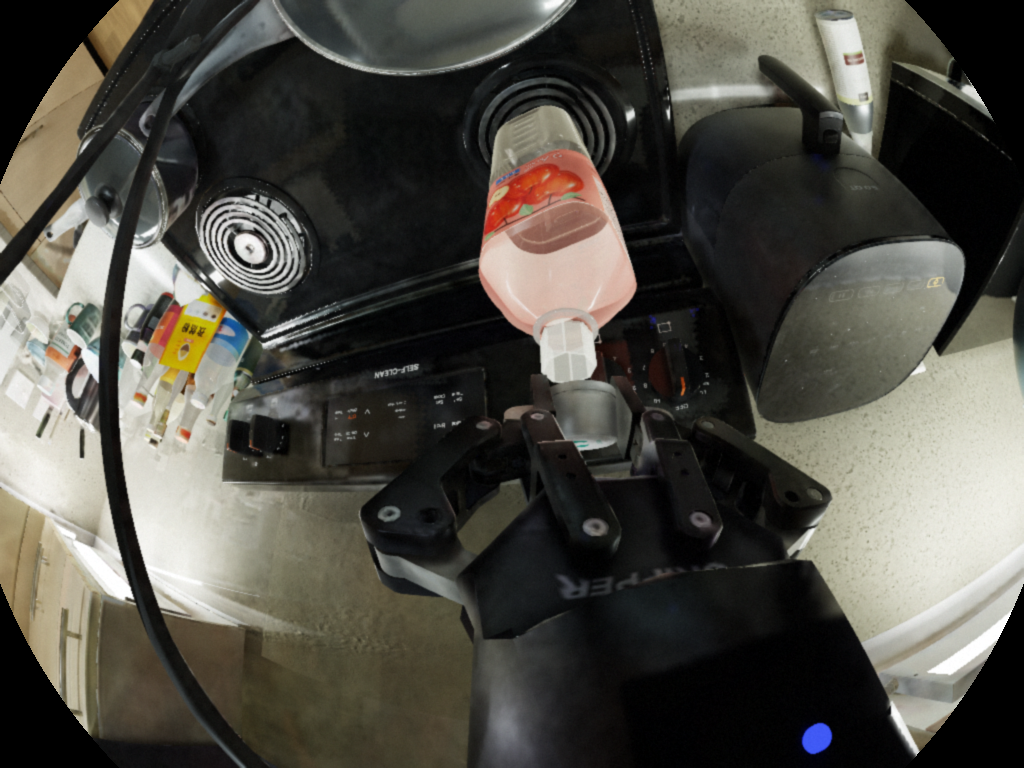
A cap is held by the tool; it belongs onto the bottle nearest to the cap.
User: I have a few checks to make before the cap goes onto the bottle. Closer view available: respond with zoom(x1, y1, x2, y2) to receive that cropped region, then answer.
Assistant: zoom(490, 330, 650, 490)
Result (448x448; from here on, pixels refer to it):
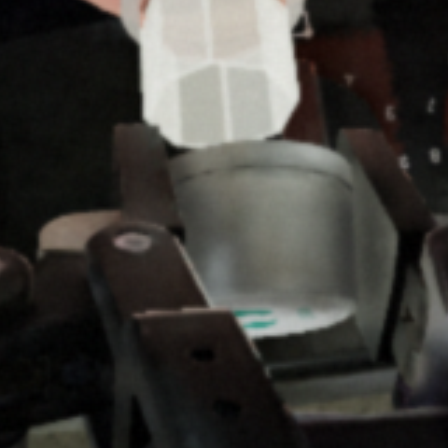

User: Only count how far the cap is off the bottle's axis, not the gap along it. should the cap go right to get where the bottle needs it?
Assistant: no

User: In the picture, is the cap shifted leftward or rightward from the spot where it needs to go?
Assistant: It's shifted rightward.

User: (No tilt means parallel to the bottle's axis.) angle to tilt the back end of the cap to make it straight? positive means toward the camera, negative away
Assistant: +11°

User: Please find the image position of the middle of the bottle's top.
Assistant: (220, 108)

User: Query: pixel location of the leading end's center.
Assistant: (252, 175)

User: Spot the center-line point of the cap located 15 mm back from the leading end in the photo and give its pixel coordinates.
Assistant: (258, 266)

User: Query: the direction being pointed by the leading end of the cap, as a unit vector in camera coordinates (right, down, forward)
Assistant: [0.01, -0.93, 0.38]

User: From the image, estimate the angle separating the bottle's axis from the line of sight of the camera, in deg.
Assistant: 54

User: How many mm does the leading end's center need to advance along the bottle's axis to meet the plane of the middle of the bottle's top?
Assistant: 14 mm
